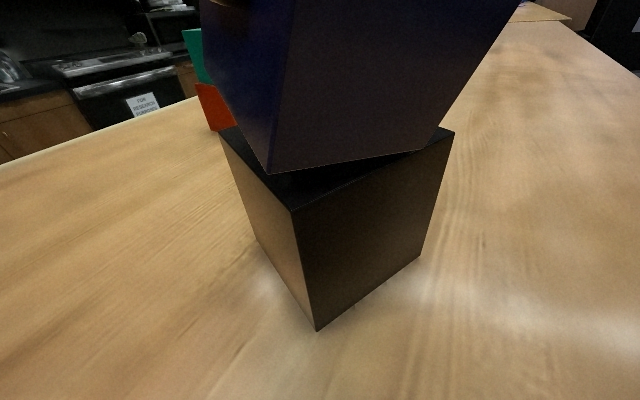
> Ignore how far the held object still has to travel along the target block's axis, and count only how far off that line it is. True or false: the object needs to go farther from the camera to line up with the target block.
True
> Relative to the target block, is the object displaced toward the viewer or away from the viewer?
Toward the viewer
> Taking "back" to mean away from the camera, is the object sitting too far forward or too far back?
too far forward
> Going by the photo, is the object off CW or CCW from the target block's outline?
It's off 3° CW.
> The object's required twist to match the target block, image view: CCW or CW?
CCW
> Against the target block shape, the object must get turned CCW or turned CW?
CCW
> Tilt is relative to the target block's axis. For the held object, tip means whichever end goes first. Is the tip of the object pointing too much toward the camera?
No
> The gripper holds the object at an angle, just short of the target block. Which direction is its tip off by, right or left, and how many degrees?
Left, 19 degrees
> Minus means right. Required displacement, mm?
-3 mm
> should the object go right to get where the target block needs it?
yes
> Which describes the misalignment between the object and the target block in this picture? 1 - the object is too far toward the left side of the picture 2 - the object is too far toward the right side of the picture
1
